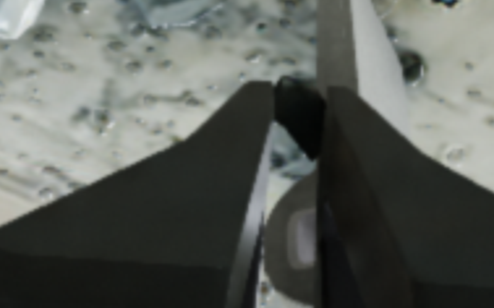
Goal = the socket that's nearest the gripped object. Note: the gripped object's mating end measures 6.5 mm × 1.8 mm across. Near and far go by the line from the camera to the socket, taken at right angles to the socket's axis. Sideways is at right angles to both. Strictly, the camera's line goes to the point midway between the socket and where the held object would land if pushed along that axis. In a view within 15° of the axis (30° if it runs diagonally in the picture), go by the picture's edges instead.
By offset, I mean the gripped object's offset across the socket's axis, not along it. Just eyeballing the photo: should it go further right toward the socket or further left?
It should go further left.
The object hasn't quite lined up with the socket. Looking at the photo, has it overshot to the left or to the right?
It has overshot to the right.
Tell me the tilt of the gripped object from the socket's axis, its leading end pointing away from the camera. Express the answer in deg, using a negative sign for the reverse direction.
-9
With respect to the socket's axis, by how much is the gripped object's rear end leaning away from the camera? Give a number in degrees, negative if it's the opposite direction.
9
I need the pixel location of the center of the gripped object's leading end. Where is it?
[319, 156]
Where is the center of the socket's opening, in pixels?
[342, 230]
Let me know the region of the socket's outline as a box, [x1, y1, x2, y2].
[296, 197, 390, 264]
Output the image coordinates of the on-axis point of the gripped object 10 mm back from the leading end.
[288, 94]
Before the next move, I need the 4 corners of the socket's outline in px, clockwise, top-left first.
[296, 216], [386, 197], [390, 245], [297, 264]
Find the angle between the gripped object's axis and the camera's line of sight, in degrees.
50°
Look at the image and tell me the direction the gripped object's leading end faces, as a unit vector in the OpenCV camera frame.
[0.36, 0.79, 0.49]
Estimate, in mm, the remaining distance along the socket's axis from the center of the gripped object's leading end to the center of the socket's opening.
13.8 mm
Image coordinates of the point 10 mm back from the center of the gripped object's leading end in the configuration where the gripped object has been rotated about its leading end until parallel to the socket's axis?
[291, 103]
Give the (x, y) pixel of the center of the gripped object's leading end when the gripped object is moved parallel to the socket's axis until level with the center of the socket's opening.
[355, 223]
